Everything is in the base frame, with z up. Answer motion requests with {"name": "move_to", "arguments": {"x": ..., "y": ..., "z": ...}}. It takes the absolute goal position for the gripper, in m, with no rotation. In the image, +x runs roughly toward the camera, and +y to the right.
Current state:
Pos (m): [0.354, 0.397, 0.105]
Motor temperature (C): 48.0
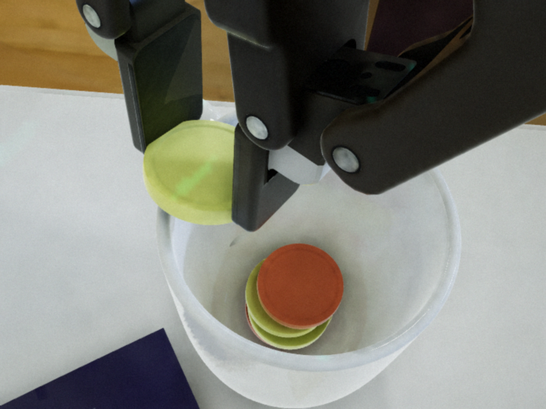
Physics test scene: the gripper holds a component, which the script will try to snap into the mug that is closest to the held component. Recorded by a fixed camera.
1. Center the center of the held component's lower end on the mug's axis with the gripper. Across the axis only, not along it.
{"name": "move_to", "arguments": {"x": 0.357, "y": 0.426, "z": 0.105}}
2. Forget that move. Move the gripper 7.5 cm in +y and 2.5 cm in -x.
{"name": "move_to", "arguments": {"x": 0.329, "y": 0.472, "z": 0.105}}
